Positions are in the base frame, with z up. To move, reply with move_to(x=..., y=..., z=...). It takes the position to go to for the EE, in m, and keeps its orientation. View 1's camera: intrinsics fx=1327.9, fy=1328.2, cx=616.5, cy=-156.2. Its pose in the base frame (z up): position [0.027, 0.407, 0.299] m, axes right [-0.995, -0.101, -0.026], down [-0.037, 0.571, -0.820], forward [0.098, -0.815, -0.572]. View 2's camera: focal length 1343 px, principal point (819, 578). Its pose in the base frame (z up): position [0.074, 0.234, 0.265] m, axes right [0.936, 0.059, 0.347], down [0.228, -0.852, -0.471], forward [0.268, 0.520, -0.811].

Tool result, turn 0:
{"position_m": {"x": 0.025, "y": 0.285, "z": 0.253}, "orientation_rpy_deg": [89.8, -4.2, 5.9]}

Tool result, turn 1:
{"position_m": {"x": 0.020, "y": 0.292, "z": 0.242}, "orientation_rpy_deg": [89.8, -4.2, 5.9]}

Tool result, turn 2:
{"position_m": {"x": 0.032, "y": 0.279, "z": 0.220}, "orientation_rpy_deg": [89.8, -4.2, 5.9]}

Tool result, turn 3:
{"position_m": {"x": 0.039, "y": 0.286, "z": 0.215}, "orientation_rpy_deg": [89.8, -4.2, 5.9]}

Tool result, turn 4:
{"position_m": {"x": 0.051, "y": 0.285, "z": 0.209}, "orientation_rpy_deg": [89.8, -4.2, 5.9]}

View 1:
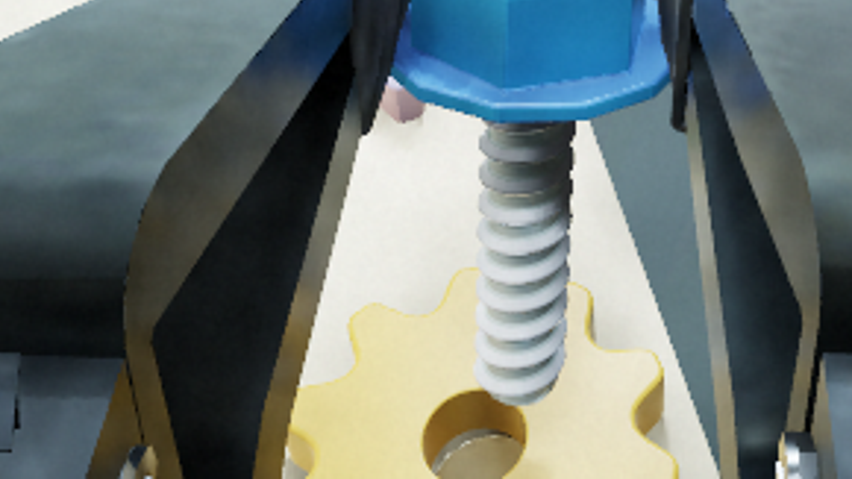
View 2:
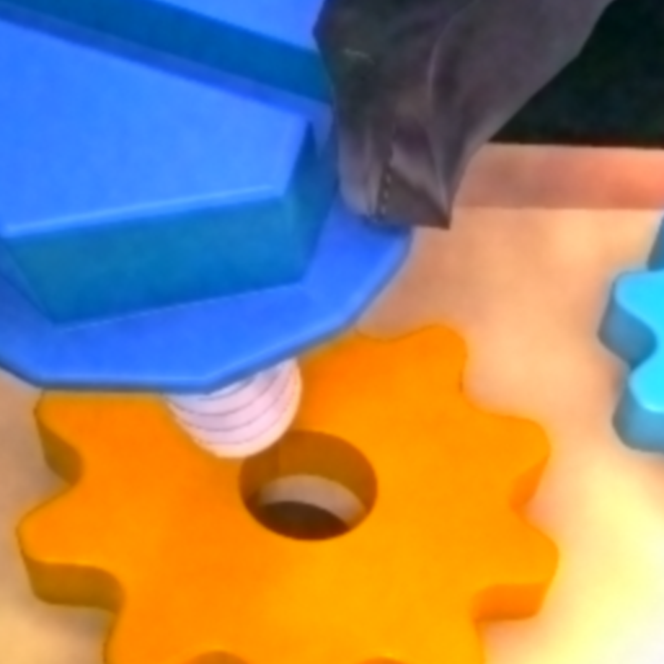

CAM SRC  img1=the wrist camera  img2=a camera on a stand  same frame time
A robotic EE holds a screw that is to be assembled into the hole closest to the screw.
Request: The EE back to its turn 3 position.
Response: move_to(x=0.039, y=0.286, z=0.215)
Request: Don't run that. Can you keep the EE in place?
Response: move_to(x=0.051, y=0.285, z=0.209)
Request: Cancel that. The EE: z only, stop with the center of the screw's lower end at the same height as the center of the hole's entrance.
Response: move_to(x=0.051, y=0.285, z=0.196)
